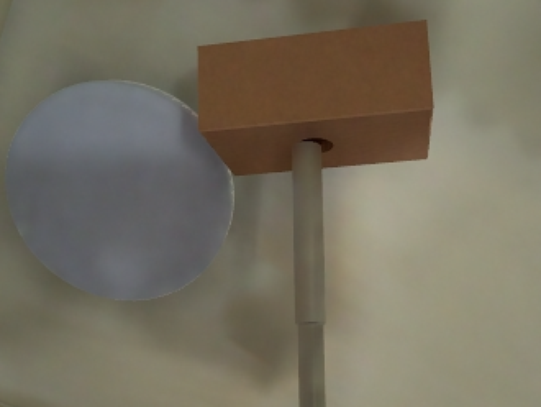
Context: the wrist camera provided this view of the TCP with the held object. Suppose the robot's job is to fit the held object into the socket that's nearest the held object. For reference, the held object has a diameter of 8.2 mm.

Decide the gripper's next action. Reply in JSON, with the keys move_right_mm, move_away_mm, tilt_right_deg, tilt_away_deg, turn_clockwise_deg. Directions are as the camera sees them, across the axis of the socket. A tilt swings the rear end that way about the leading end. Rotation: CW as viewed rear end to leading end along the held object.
{"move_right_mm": 2.2, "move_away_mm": 6.1, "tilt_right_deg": 1, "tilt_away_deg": 0, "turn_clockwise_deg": 0}
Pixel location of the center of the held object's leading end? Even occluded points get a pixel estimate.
(306, 147)
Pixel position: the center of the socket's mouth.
(314, 146)
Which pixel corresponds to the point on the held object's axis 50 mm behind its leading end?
(310, 325)
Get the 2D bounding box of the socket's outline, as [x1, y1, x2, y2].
[295, 138, 333, 153]
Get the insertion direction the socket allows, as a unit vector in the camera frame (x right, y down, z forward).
[-0.04, -0.98, 0.17]
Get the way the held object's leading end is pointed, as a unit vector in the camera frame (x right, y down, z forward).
[-0.03, -0.98, 0.18]
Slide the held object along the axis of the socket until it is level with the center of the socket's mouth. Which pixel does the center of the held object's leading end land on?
(306, 137)
